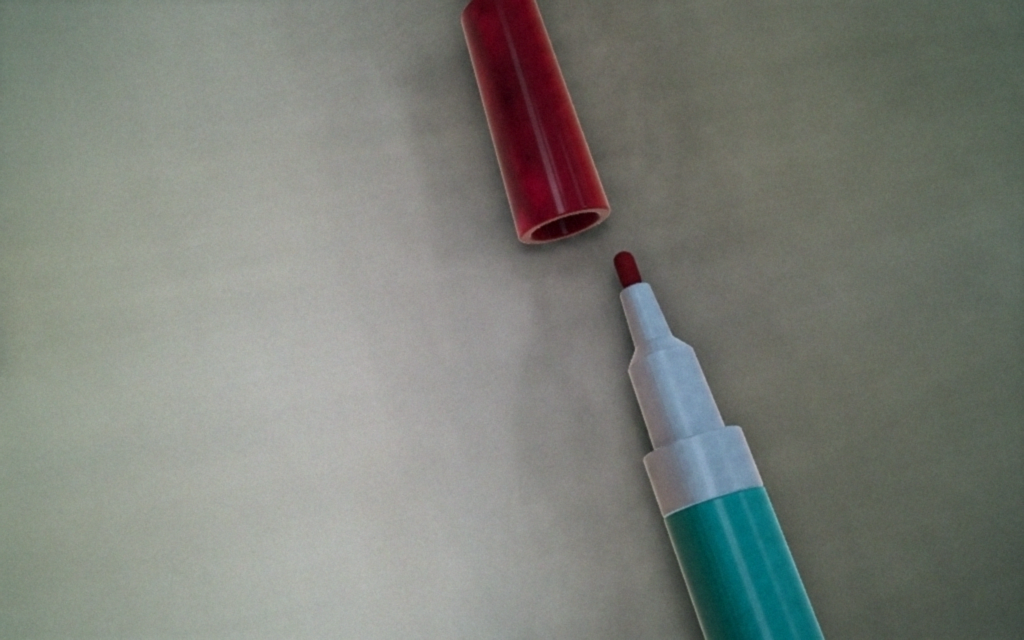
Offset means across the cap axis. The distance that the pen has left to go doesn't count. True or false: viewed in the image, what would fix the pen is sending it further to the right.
False

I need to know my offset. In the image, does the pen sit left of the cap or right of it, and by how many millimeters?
Right of it, 7.8 mm

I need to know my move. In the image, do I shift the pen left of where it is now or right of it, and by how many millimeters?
Left of it, 7.8 mm

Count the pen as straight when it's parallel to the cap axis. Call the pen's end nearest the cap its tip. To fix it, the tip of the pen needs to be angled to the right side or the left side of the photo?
It needs to be angled to the right side.

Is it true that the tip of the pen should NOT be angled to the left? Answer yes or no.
yes

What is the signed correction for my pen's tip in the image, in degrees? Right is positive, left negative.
2.1°

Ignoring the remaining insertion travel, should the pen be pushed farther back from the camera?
Yes.

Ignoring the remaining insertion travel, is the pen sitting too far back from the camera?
No.

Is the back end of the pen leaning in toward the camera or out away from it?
toward
